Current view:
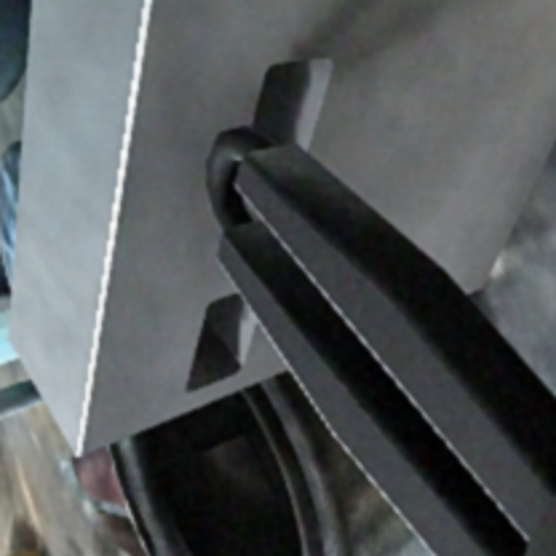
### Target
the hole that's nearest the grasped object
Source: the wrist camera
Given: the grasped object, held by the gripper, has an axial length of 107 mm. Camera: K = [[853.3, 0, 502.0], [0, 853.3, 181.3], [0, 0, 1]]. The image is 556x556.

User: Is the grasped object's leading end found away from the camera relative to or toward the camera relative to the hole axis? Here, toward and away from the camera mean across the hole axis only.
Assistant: toward
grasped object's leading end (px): [213, 150]
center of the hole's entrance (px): [283, 129]
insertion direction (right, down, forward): [-0.66, -0.61, 0.44]
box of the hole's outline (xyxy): [233, 56, 336, 198]
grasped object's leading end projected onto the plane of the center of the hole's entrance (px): [204, 139]
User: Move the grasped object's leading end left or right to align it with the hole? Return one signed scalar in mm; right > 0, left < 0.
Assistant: 8.2
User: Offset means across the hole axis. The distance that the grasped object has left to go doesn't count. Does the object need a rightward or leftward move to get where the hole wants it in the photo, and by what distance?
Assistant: Rightward, 8.2 mm
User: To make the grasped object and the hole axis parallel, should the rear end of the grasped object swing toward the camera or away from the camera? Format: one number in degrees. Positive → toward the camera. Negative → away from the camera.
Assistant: 0
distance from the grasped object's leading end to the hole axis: 11.4 mm
